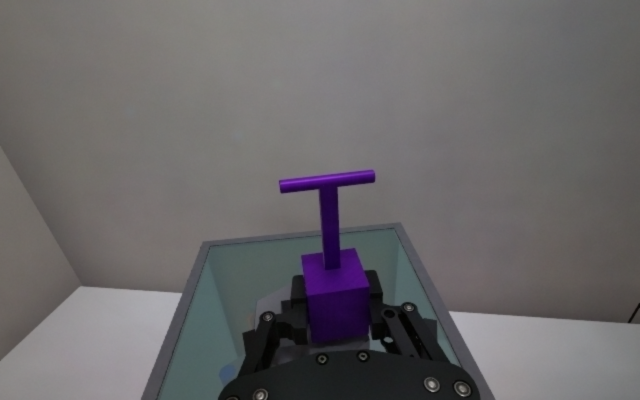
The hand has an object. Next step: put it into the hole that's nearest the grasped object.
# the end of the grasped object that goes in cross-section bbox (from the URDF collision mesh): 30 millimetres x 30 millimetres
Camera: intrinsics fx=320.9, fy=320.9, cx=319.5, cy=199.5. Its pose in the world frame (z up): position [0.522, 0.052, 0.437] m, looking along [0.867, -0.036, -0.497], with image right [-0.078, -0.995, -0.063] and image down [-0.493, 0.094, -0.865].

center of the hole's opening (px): (308, 318)
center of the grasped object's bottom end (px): (335, 316)
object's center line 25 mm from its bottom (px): (333, 282)
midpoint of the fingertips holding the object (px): (335, 288)
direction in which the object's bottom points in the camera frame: [0.06, 0.87, 0.49]
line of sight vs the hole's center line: 40.2°
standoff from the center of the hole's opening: 4.6 mm
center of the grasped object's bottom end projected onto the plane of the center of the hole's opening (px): (335, 321)
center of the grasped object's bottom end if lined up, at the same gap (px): (307, 313)
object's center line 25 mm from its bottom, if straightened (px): (333, 283)

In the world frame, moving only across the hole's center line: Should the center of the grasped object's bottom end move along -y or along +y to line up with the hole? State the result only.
+y

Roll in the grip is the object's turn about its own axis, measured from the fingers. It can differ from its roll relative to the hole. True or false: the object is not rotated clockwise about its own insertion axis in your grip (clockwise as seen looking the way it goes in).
True

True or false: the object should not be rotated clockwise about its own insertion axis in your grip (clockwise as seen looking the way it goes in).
False

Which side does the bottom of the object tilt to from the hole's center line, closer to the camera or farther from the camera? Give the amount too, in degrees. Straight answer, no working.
0.8° closer

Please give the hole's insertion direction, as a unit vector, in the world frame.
[0.00, 0.00, -1.00]

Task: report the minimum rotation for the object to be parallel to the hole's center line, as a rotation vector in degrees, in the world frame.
[0, -1, 0]

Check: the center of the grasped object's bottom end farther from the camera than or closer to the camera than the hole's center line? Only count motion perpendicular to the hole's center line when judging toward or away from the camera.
closer

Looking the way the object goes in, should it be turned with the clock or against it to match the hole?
With it

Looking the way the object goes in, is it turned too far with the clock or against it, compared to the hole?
Against it

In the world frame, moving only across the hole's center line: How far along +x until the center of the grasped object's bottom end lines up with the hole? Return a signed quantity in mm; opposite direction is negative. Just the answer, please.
4.1

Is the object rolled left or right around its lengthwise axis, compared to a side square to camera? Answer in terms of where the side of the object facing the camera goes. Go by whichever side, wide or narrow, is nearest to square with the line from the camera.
right
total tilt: 0.8°
